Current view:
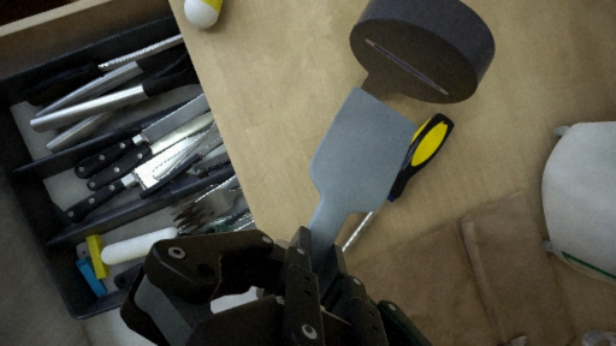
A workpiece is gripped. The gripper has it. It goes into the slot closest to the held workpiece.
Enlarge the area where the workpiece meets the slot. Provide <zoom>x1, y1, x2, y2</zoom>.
<zoom>210, 0, 540, 330</zoom>
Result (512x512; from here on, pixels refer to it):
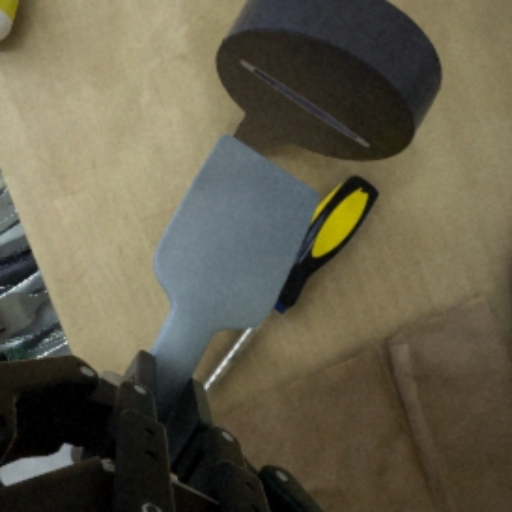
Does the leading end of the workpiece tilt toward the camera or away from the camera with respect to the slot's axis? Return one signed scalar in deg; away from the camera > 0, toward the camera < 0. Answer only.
11
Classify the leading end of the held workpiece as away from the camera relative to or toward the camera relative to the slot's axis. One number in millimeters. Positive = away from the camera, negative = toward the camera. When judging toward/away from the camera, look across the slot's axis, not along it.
0
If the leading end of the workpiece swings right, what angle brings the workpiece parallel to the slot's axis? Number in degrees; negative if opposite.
3
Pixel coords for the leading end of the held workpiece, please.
(273, 163)
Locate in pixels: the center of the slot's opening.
(306, 104)
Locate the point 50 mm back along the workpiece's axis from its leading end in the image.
(226, 257)
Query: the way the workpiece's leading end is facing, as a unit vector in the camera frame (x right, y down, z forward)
[0.46, -0.86, 0.22]
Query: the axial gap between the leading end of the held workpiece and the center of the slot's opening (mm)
31 mm
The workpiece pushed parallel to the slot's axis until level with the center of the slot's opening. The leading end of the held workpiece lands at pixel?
(307, 104)
